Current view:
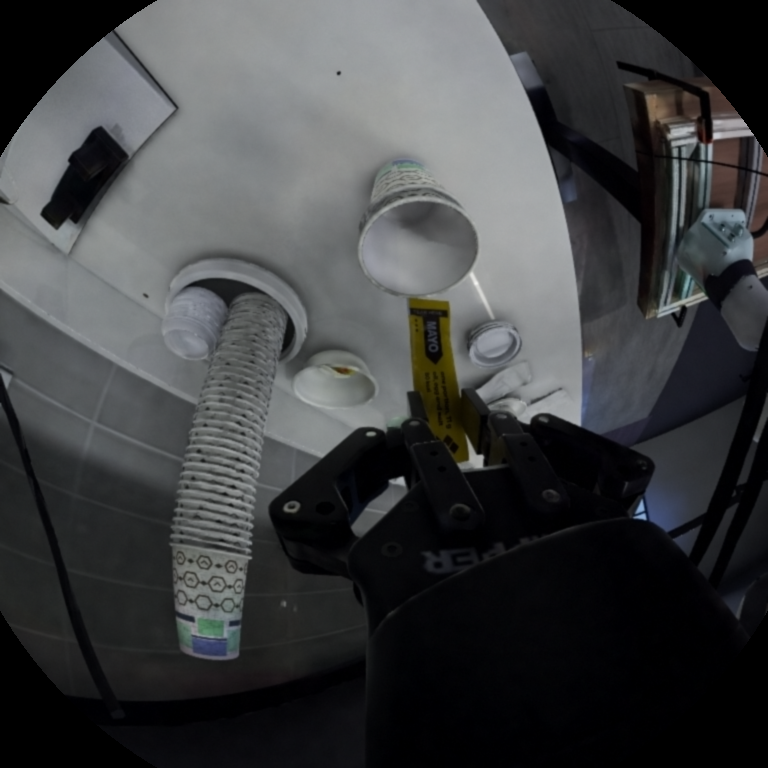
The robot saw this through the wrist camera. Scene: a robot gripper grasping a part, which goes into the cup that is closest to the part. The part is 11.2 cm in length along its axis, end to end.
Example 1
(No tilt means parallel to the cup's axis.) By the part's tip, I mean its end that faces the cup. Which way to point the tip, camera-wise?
Away from the camera.

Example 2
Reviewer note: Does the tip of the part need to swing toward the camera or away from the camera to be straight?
The tip needs to swing 8° away from the camera.

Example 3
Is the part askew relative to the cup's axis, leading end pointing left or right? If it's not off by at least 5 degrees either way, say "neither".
neither

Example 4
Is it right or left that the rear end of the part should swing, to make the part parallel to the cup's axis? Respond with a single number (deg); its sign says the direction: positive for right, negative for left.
3

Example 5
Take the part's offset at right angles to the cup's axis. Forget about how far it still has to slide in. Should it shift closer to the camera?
Yes

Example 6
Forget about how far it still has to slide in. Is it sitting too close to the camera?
No

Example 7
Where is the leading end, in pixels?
(427, 299)

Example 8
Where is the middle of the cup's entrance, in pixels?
(420, 253)

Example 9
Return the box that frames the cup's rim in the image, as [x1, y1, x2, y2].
[361, 201, 476, 295]

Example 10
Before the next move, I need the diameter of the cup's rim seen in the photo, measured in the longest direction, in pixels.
117 px

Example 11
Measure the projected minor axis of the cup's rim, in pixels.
93 px

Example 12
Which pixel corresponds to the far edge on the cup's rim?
(428, 294)

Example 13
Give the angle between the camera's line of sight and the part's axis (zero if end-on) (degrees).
52 degrees

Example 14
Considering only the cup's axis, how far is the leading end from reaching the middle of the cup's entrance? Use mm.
31.7 mm

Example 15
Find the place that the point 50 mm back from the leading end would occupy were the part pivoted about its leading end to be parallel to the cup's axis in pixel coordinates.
(438, 357)

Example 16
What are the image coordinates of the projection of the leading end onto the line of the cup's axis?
(426, 280)

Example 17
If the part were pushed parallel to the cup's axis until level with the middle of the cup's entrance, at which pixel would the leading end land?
(422, 271)
